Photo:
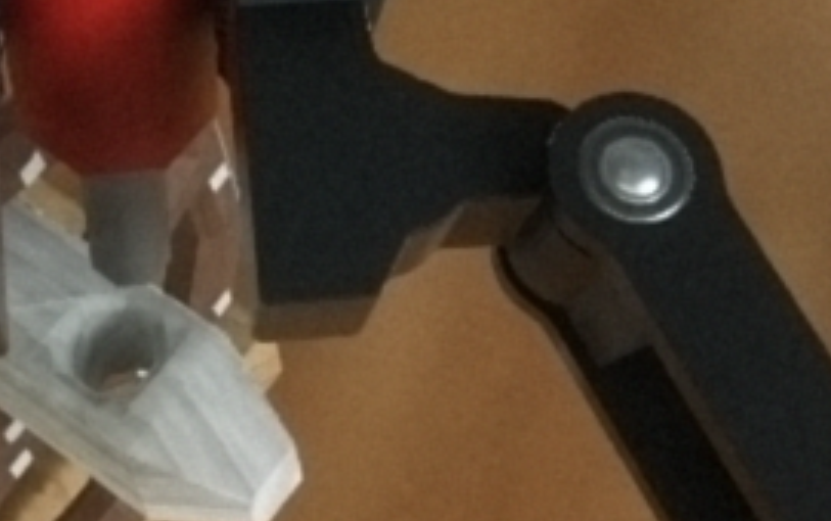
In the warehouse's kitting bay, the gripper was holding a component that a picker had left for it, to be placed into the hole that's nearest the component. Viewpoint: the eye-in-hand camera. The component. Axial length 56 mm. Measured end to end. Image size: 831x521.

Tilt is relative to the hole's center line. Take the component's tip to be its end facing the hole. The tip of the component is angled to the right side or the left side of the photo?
It is angled to the left side.
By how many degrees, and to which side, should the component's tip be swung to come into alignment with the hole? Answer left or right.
5.2 degrees, right
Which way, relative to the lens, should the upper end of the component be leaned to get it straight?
Away from the lens
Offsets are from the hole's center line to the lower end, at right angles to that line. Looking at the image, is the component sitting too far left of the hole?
No
